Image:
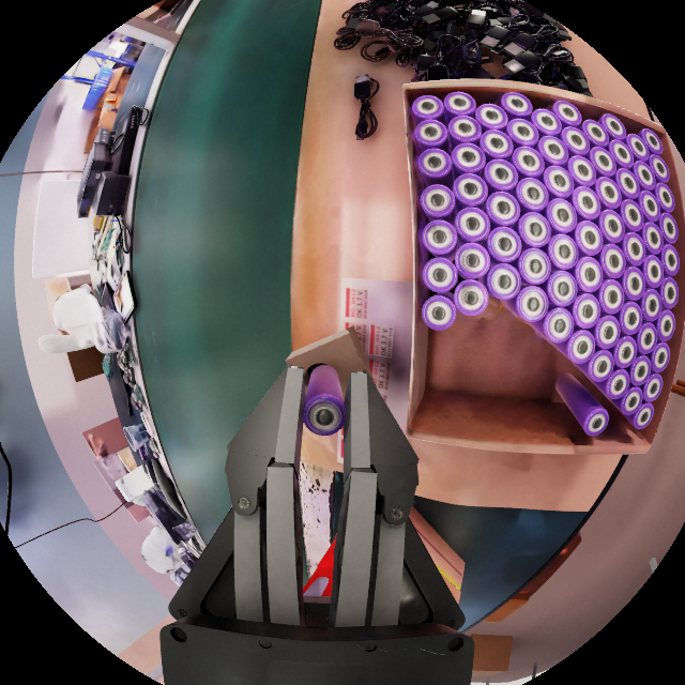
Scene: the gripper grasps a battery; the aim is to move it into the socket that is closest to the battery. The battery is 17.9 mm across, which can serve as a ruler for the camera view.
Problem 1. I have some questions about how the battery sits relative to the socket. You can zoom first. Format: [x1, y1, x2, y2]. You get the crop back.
[260, 330, 370, 440]
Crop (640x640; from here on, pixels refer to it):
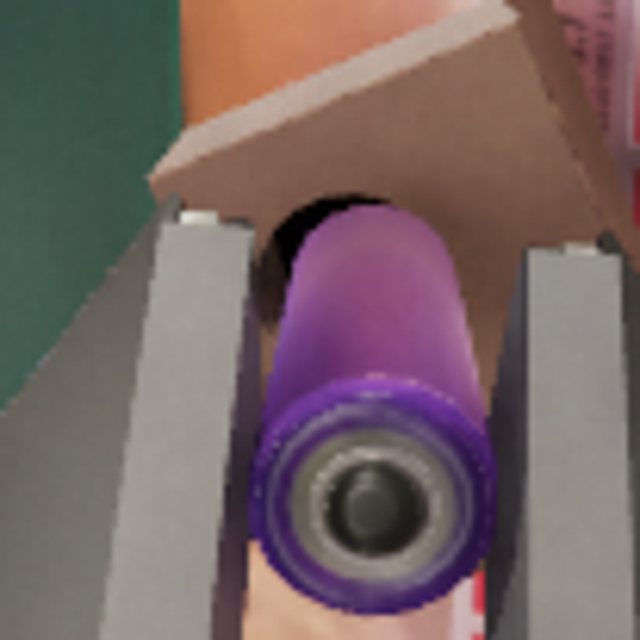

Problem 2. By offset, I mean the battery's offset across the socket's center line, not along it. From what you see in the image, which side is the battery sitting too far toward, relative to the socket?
The right

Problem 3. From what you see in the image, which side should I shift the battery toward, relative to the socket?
The left

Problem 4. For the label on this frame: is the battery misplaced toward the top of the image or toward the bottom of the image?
Top

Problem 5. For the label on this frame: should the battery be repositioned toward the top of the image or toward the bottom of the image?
Bottom

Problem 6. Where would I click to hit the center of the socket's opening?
(350, 288)

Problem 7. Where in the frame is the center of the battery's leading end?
(373, 283)

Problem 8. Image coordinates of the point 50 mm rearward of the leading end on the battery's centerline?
(373, 438)

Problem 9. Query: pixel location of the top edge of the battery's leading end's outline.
(372, 202)

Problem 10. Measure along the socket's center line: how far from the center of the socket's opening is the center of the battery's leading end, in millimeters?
Hard to tell when looking along the axis: probably 0 to 12 mm. A look from the side would help.

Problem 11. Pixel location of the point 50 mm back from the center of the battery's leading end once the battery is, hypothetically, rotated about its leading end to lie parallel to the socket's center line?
(370, 444)

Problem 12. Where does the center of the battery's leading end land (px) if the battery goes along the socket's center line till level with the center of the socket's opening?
(374, 270)

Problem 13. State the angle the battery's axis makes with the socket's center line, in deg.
1 degree
